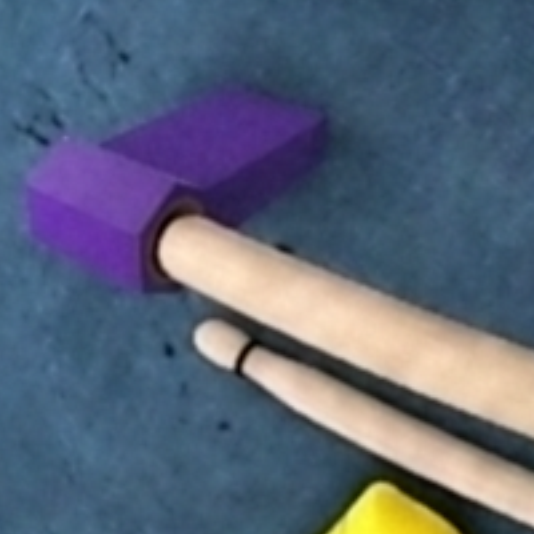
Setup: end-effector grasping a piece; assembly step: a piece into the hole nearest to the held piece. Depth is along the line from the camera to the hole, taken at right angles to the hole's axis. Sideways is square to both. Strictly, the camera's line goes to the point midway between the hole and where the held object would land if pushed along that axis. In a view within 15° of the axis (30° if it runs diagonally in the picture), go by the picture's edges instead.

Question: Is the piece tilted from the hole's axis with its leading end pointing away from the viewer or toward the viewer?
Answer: away
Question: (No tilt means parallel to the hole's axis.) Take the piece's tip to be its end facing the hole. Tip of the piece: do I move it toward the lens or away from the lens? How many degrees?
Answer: Toward the lens, 5°
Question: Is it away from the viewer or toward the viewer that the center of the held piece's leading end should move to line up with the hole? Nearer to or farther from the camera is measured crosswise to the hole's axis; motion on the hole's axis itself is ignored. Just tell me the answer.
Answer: away
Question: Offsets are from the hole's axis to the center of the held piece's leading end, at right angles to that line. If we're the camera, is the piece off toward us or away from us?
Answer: toward us
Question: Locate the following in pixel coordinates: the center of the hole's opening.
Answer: (177, 240)
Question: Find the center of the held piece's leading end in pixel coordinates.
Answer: (173, 240)
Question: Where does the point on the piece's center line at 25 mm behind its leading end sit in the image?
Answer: (258, 281)
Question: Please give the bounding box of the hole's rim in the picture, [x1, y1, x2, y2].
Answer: [151, 202, 201, 278]
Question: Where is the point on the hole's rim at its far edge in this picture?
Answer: (196, 249)
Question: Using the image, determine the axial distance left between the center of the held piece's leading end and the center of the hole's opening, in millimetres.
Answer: 1.7
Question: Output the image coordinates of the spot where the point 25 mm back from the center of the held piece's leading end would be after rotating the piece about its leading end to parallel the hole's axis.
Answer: (265, 279)
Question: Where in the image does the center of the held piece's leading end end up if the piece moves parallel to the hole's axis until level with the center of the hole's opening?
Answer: (167, 238)
